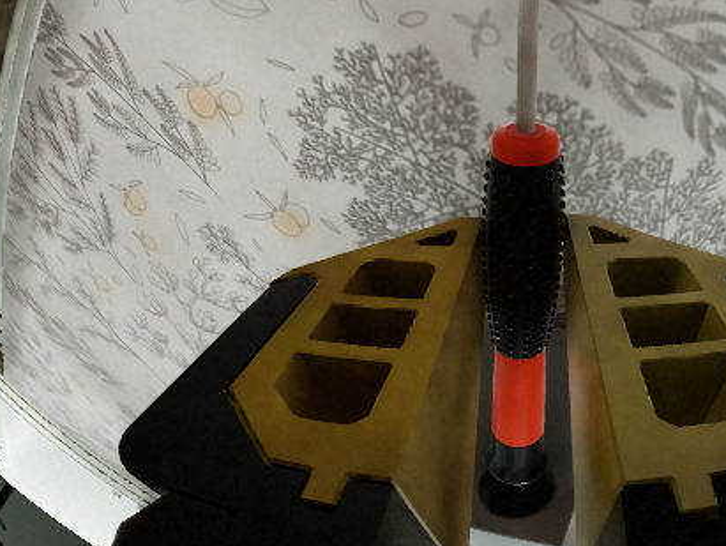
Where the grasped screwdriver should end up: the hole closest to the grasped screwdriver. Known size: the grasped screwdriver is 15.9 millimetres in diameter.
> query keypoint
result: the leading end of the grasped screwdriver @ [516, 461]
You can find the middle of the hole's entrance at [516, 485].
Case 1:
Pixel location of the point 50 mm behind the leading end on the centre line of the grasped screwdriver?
[520, 335]

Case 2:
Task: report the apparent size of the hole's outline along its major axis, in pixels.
78 px

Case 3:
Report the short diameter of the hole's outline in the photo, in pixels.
62 px

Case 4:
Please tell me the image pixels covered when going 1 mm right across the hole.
4.0

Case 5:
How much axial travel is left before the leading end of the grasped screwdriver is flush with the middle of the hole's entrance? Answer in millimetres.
2 mm

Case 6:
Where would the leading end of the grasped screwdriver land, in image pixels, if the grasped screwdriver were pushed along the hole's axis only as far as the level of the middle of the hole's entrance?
[518, 465]

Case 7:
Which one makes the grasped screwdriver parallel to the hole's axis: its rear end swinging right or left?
Left

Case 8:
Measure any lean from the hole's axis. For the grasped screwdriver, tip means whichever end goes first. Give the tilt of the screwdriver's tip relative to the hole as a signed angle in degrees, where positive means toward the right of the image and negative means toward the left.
-10°

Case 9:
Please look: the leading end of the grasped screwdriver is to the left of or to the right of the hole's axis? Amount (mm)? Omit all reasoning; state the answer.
Right, 2 mm

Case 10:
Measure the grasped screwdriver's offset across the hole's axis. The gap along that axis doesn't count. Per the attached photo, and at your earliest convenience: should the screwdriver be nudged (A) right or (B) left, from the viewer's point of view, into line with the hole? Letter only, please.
B

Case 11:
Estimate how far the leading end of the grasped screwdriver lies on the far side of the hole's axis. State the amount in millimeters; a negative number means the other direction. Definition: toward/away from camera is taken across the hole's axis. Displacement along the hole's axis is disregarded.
6

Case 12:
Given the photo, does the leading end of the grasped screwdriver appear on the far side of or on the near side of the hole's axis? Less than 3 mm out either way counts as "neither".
Far side
